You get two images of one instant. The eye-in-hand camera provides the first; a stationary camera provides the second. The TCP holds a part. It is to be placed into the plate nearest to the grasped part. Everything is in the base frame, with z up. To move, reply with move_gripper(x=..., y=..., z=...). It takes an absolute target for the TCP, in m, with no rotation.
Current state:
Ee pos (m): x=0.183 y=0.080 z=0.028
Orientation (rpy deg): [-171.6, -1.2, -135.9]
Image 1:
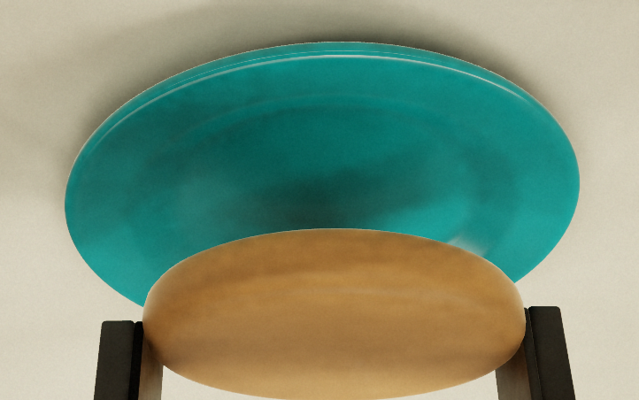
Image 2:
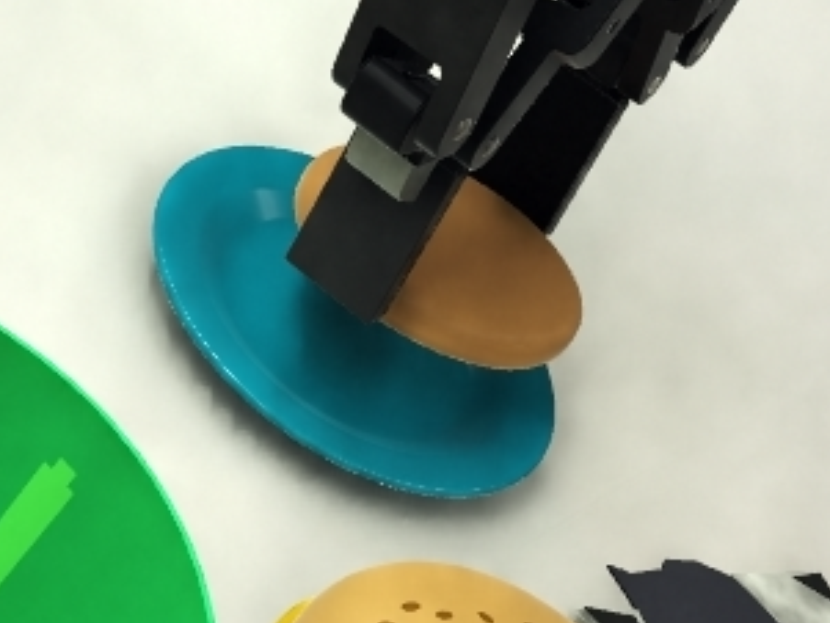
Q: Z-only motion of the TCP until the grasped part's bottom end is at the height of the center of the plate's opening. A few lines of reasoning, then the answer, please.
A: Now at x=0.183 y=0.080 z=0.028
Move by x=0.000 y=0.000 z=-0.019
x: 0.183 + 0.000 = 0.183
y: 0.080 + 0.000 = 0.080
z: 0.028 - 0.019 = 0.009
Answer: move_gripper(x=0.183, y=0.080, z=0.009)
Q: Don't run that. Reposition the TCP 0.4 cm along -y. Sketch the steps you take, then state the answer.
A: Now at x=0.183 y=0.080 z=0.028
Move by x=0.000 y=-0.004 z=0.000
x: 0.183 + 0.000 = 0.183
y: 0.080 - 0.004 = 0.076
z: 0.028 + 0.000 = 0.028
Answer: move_gripper(x=0.183, y=0.076, z=0.028)
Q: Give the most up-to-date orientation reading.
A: [-171.6, -1.2, -135.9]
